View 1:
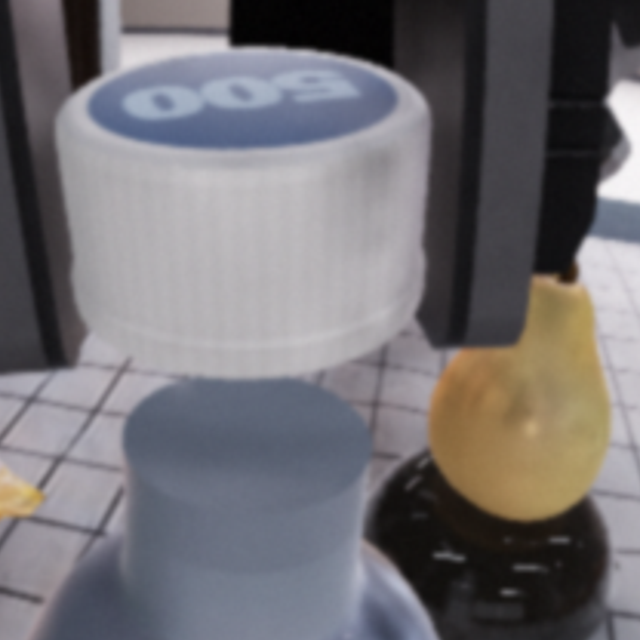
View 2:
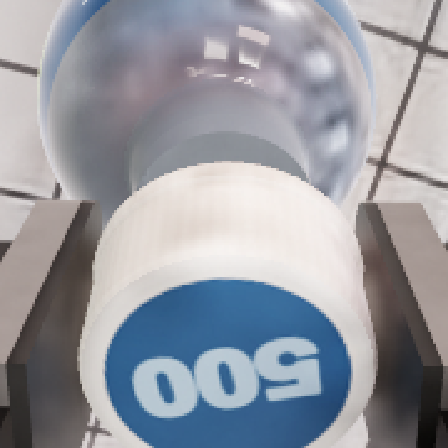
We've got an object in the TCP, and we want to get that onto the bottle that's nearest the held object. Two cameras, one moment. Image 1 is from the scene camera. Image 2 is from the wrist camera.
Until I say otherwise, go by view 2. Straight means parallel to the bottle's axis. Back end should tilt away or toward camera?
toward
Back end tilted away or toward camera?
away
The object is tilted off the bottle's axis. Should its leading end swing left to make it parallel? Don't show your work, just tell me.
Yes
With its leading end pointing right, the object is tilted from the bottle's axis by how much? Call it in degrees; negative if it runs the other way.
5
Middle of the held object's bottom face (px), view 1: [248, 273]
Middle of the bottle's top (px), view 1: [247, 433]
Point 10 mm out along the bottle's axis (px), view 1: [251, 344]
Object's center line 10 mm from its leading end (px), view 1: [244, 171]
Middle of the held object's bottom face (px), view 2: [228, 277]
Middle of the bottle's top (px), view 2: [224, 218]
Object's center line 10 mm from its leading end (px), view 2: [228, 333]
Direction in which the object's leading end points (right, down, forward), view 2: [0.01, -0.47, 0.88]
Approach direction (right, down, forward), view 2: [-0.06, -0.36, 0.93]
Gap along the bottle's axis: 17.1 mm
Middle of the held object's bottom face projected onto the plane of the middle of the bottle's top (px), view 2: [220, 217]
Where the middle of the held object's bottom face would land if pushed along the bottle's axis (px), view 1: [241, 432]
